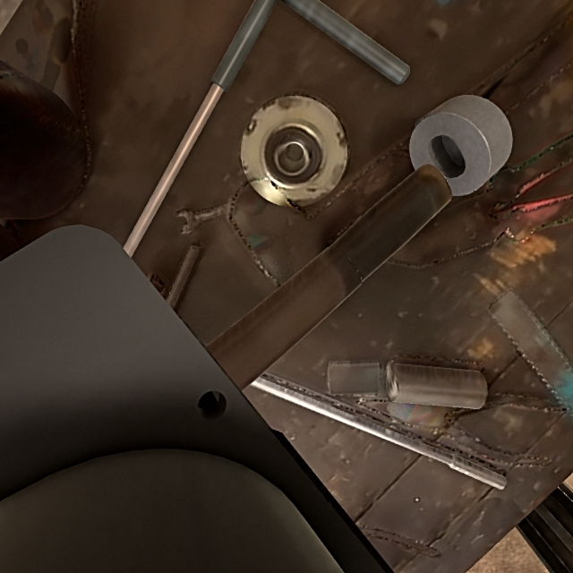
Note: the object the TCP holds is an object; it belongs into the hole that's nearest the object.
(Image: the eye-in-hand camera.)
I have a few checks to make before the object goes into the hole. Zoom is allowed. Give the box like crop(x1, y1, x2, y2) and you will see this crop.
crop(340, 90, 540, 290)
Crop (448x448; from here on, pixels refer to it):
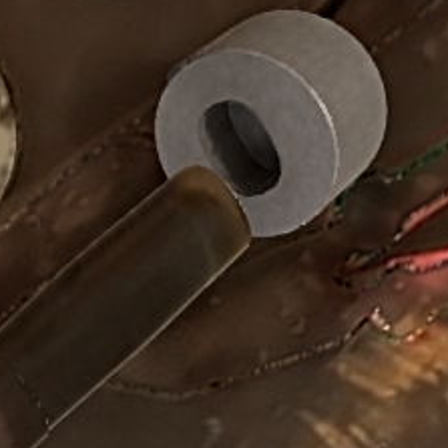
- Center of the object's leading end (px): (220, 202)
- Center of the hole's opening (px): (238, 149)
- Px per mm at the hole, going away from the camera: 3.8
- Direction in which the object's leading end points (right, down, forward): [0.74, -0.63, 0.26]
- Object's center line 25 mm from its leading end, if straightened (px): (147, 265)
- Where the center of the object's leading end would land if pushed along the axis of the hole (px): (262, 166)
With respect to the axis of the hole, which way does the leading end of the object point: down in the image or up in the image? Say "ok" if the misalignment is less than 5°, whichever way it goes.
ok
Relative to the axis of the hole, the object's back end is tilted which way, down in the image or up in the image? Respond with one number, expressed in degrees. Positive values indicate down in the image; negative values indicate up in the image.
0
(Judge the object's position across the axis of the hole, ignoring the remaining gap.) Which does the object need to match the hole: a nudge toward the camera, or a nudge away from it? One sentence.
It needs a nudge away from the camera.
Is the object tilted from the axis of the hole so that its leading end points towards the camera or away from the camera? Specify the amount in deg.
5° towards
